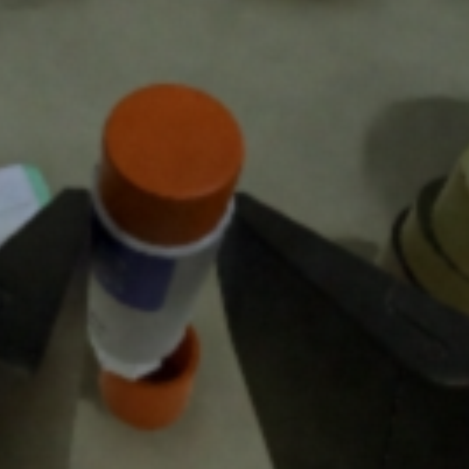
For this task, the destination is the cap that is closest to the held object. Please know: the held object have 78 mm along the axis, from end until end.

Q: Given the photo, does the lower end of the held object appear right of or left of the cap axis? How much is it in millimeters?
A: 5.1 mm left
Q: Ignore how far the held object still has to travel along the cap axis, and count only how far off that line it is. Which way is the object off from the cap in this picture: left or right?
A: left
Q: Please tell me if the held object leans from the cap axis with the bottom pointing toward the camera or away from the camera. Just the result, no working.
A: away
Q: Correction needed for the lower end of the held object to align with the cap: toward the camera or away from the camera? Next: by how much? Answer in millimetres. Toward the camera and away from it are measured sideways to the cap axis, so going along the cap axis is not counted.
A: 2.5 mm away
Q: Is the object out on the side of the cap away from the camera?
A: No
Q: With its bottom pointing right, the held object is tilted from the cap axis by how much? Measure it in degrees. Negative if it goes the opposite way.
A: -2
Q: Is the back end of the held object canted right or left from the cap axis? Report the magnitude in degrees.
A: 2 degrees right
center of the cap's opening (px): (151, 343)
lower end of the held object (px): (128, 338)
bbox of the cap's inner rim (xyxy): [110, 306, 193, 384]
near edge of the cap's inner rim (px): (145, 383)
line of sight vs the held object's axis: 19 degrees
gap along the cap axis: 3.9 mm
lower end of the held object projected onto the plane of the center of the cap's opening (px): (127, 348)
